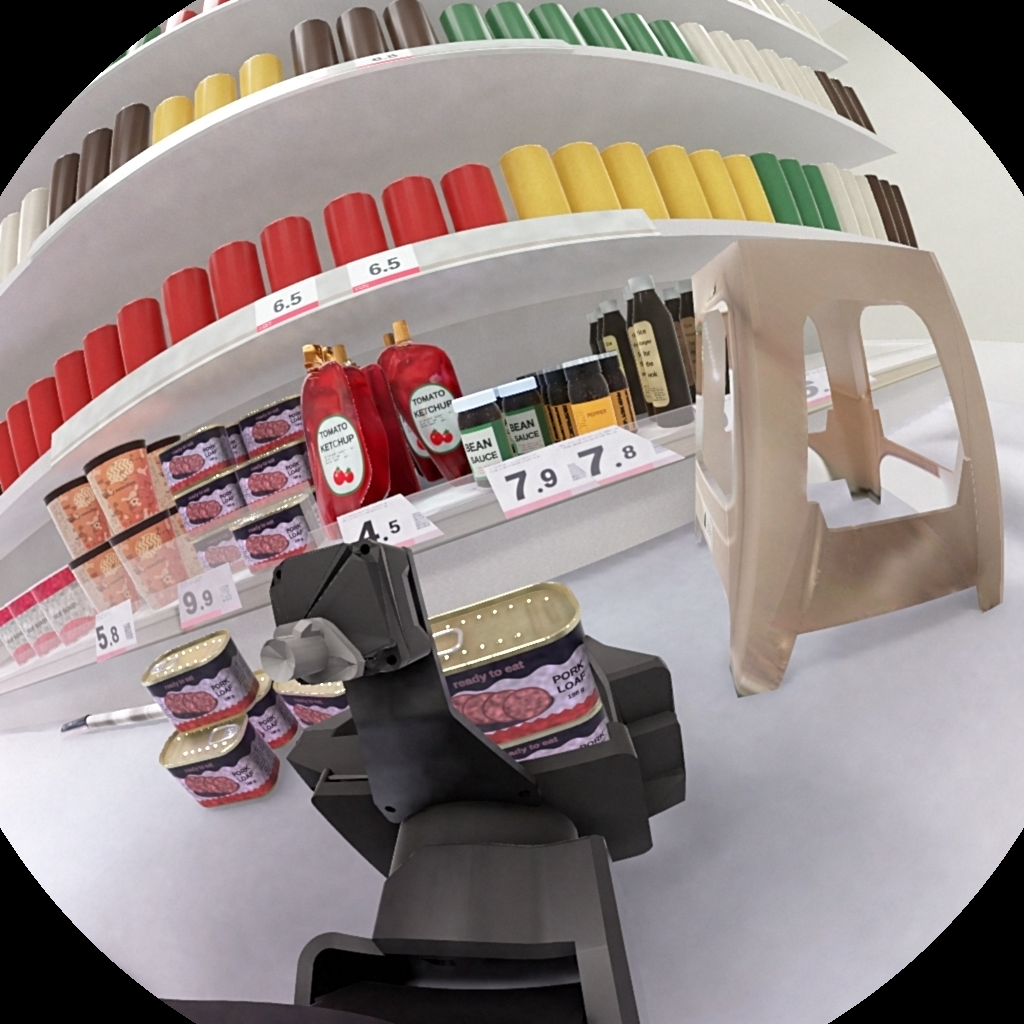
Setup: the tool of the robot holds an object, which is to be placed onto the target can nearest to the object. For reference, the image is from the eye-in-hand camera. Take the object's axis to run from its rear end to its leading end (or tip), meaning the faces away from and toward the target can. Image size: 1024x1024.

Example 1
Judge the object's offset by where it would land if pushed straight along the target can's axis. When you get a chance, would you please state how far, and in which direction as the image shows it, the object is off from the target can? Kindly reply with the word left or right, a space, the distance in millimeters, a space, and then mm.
left 2.4 mm
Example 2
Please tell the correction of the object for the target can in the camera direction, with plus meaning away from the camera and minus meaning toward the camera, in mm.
+6.2 mm
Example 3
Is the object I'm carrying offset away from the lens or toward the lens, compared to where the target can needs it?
It's offset toward the lens.
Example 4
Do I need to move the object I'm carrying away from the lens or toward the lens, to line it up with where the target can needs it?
I need to move it away from the lens.
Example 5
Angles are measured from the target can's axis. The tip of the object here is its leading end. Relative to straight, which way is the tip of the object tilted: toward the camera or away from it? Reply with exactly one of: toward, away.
toward
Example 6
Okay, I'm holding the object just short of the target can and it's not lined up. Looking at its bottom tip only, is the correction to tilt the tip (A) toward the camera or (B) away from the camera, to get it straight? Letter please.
B
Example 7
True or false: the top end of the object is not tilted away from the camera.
False
